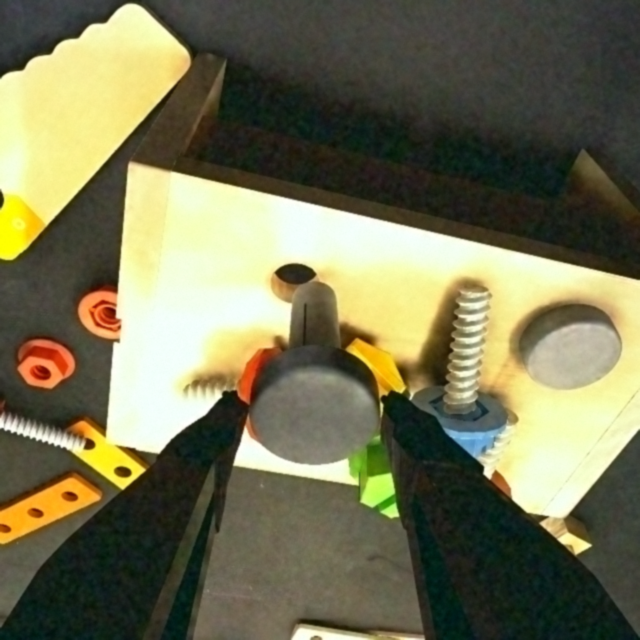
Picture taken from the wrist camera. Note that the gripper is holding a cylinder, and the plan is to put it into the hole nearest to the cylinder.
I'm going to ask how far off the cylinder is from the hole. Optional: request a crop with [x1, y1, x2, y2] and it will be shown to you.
[190, 200, 440, 450]
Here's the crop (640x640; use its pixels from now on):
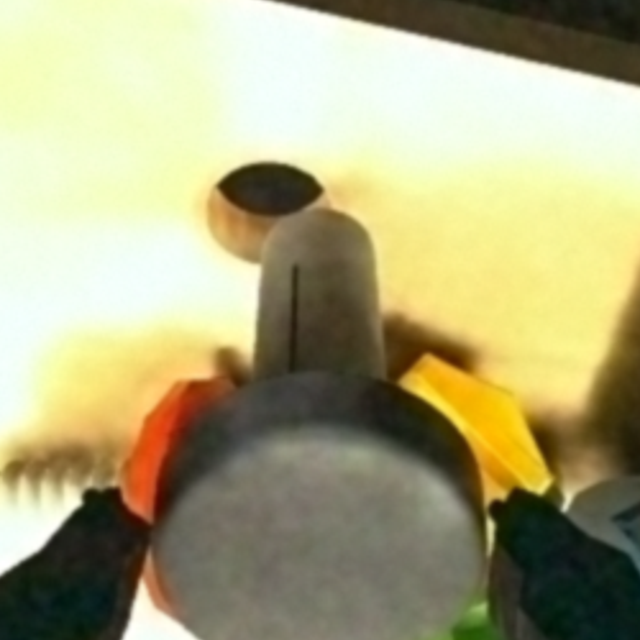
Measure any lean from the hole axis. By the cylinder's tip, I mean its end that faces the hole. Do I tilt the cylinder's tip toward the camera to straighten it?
Yes.
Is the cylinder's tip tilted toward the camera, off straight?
No.
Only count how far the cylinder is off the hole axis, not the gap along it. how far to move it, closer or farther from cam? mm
farther, 1.0 mm
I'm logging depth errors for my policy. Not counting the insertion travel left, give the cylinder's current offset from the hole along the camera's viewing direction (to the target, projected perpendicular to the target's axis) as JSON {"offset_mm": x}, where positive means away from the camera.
{"offset_mm": -1.0}
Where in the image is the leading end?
[318, 255]
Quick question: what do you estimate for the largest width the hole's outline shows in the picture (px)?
126 px
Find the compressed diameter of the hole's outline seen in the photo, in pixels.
103 px
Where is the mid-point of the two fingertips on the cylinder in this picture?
[319, 516]
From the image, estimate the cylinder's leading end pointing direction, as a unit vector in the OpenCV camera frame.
[-0.01, -0.57, 0.82]
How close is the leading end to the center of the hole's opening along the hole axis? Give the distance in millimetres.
9.9 mm
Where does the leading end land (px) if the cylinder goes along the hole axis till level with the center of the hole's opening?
[318, 210]
